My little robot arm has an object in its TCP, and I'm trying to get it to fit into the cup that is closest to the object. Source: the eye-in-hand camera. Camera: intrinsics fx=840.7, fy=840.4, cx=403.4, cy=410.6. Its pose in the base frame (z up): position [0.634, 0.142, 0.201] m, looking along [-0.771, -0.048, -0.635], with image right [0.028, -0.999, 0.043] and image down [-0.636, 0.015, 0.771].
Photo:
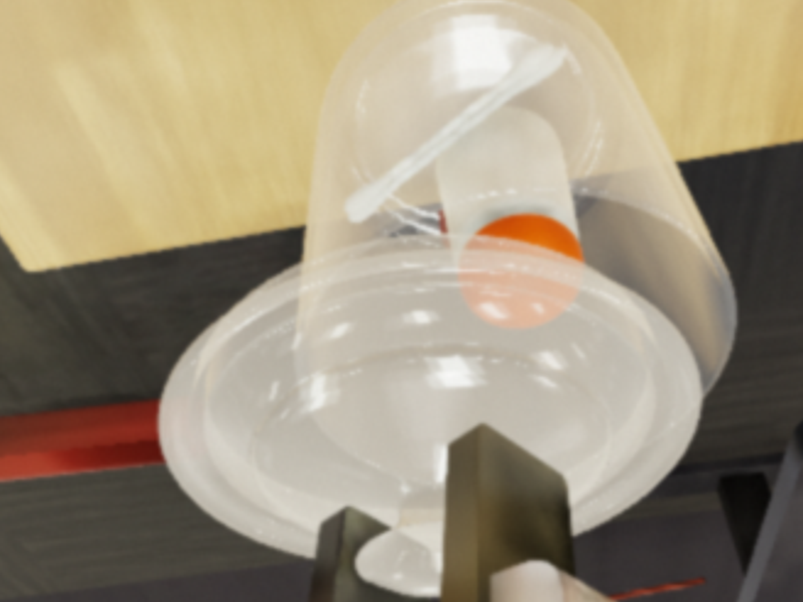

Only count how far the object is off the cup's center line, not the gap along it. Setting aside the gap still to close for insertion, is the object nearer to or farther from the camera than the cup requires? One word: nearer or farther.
nearer
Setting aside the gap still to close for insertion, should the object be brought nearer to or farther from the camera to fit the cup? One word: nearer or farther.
farther
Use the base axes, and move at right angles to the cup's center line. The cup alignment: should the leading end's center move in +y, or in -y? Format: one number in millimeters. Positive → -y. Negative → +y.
19.1
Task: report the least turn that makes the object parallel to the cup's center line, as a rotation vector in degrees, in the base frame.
[0, 4, 0]
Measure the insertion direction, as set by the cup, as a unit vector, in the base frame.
[0.00, 0.00, -1.00]
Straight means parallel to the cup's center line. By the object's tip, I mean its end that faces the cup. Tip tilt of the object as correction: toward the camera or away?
As correction, the tip should be tilted 4° away from the camera.
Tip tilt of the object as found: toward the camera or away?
As found, the tip is tilted 4° toward the camera.
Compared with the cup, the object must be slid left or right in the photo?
Right
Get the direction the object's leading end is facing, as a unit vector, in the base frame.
[0.06, 0.01, -1.00]
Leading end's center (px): (426,401)
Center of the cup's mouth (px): (512,368)
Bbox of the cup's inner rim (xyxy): [303, 192, 728, 486]
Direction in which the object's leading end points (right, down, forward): [-0.05, -0.81, 0.58]
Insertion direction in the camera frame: [-0.04, -0.77, 0.64]
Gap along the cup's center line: 15.8 mm
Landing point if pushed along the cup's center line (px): (422,340)
